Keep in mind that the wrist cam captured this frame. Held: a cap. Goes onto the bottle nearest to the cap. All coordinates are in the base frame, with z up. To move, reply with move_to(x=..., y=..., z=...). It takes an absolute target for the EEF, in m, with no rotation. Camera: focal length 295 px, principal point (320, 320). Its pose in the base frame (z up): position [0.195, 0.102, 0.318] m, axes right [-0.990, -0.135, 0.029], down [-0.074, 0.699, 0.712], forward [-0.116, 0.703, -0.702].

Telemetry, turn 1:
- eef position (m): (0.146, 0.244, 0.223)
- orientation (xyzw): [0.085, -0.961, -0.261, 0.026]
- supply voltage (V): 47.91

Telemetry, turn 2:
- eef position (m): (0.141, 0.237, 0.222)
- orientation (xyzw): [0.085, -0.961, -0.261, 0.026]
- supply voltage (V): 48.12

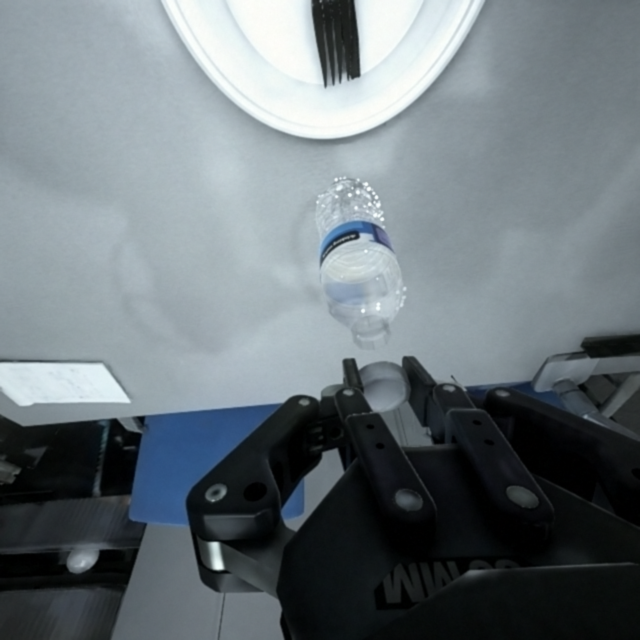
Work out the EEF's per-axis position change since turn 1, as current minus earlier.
(-0.005, -0.007, -0.001)

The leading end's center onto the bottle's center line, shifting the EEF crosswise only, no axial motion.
move_to(x=0.140, y=0.239, z=0.222)
